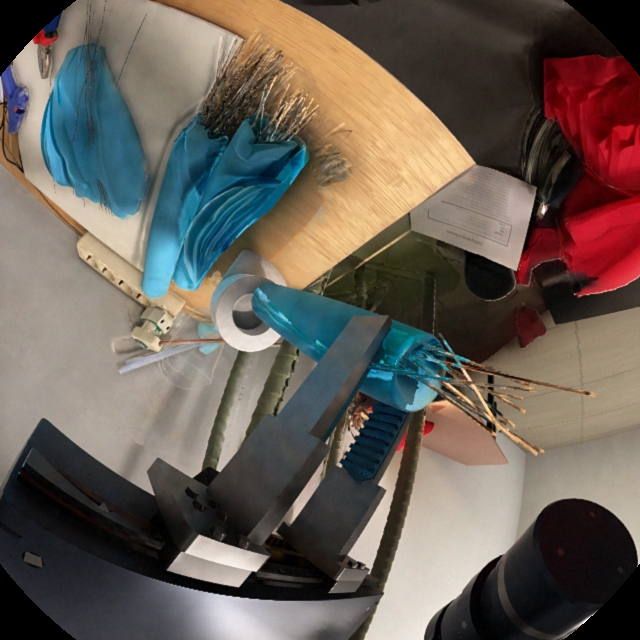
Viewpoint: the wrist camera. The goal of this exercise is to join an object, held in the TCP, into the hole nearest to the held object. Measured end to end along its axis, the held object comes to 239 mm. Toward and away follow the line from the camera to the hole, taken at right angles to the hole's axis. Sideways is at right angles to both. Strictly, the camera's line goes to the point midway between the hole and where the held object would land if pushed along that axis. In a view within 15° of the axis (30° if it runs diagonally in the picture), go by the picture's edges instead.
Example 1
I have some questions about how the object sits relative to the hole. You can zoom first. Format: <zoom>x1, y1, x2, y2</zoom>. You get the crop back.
<zoom>170, 230, 360, 420</zoom>
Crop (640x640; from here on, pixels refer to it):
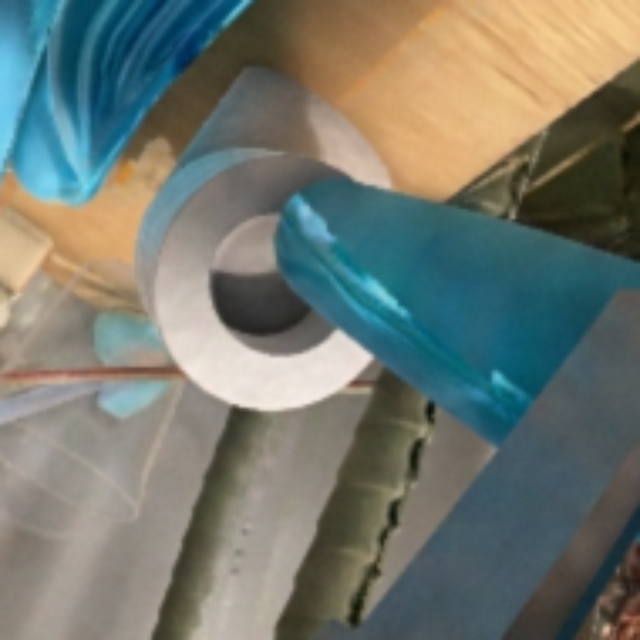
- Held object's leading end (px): (338, 244)
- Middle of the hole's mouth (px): (281, 285)
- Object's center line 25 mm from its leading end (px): (368, 260)
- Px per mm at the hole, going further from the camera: 3.5
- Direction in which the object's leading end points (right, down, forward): [-0.46, -0.21, 0.86]
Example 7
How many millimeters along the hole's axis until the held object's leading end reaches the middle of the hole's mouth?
Unclear from this far: probably 0 to 10 mm. A closer look would help.
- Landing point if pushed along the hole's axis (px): (334, 243)
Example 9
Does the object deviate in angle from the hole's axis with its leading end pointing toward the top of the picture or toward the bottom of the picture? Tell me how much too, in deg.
Up, 1°
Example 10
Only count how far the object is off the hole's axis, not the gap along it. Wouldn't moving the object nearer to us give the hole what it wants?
Yes
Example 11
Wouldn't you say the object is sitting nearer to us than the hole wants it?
No
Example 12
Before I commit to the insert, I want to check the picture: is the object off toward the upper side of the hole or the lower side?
It's off toward the upper side in the picture.
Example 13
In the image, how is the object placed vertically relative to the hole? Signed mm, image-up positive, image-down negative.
+17 mm
